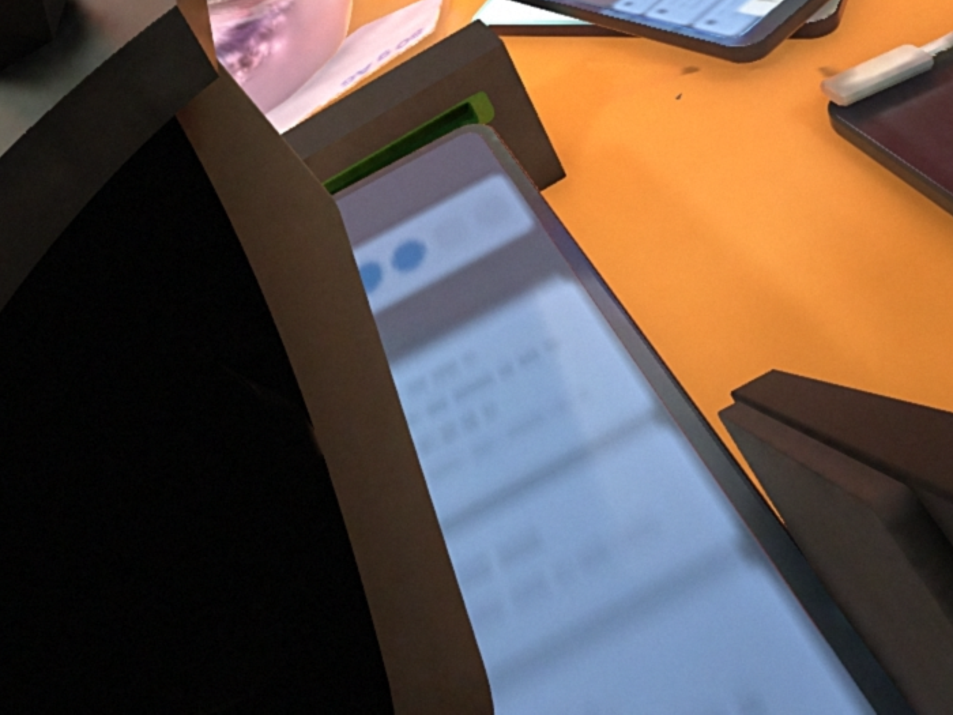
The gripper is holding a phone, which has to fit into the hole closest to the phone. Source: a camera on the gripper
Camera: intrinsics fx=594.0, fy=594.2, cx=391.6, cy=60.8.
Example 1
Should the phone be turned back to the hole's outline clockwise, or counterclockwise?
counterclockwise
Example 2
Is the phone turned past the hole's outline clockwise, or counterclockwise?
clockwise
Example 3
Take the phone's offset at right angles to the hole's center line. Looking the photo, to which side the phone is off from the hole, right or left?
Left
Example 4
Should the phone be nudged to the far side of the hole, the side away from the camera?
Yes
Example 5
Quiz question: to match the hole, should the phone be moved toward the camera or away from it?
Away from it
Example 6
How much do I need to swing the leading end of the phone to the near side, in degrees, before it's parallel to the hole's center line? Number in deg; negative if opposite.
0
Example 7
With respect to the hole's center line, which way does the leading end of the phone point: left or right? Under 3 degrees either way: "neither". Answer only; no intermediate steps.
neither
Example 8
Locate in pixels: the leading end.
[383, 180]
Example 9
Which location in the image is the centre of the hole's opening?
[386, 163]
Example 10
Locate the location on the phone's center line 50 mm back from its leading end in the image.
[430, 316]
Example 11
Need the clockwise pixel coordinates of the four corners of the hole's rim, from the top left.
[289, 204], [469, 100], [481, 123], [306, 225]
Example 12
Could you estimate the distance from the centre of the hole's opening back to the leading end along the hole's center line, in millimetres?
28.6 mm
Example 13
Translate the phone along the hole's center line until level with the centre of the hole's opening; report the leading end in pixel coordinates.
[365, 129]
